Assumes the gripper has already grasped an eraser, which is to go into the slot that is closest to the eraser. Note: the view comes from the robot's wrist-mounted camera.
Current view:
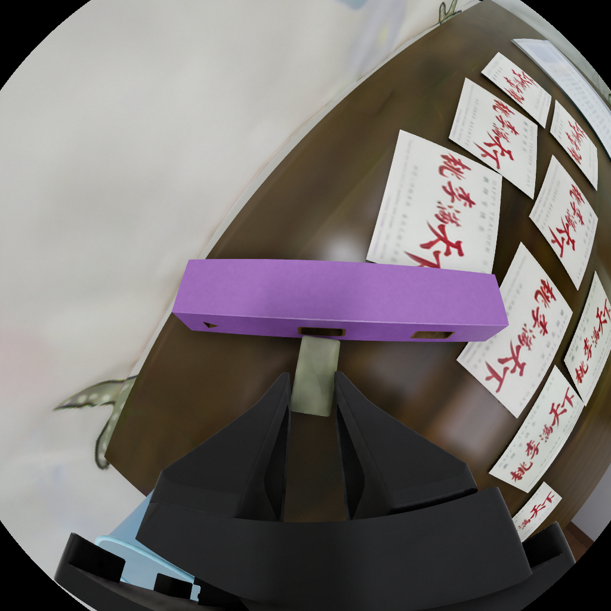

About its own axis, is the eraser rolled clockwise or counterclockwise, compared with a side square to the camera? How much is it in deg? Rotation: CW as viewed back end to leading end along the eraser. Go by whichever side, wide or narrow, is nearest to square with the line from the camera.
Counterclockwise, 2 degrees
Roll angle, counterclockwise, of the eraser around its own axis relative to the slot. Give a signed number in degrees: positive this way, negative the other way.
0
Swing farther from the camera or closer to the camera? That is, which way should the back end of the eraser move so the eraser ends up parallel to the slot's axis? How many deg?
Farther, 1 degree
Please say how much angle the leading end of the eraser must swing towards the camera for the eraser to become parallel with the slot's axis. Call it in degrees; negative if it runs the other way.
1
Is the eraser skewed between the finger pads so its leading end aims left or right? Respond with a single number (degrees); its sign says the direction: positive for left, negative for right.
-10
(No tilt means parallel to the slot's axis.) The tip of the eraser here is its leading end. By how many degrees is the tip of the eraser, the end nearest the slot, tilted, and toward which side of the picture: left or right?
6° to the right
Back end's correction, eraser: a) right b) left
a
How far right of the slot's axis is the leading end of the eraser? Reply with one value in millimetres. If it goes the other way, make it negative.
0.0
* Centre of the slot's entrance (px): (321, 331)
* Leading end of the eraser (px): (321, 339)
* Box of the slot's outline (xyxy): [300, 327, 343, 336]
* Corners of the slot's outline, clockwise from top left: (300, 327), (343, 329), (341, 336), (301, 334)
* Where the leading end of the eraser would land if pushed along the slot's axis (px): (321, 333)
